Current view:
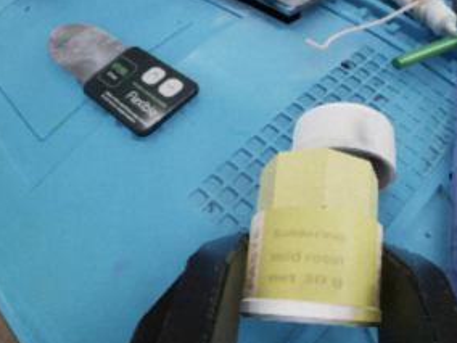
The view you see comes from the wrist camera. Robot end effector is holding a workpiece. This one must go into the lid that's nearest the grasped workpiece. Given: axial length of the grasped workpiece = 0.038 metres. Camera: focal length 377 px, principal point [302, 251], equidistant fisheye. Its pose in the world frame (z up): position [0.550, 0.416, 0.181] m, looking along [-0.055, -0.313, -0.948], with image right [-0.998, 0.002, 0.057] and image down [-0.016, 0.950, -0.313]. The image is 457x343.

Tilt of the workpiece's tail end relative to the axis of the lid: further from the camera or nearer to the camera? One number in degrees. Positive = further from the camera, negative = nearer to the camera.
6
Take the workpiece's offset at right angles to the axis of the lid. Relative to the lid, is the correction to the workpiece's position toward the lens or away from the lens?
Away from the lens
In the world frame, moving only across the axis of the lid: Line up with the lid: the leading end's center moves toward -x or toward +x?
-x
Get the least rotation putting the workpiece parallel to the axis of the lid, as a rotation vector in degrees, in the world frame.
[6, 0, 0]
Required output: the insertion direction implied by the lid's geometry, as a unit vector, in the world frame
[-0.08, -1.00, 0.02]
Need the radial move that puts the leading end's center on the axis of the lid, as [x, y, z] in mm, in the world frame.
[-8.6, 0.2, -20.5]
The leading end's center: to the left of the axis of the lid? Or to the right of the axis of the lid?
Left
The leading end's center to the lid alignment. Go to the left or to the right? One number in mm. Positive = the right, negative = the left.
6.4
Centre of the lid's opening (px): [342, 175]
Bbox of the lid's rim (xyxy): [293, 149, 391, 197]
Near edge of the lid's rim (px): [345, 149]
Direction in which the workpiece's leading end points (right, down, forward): [0.08, -0.98, 0.19]
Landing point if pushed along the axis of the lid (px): [322, 137]
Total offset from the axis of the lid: 22.2 mm
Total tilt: 6°
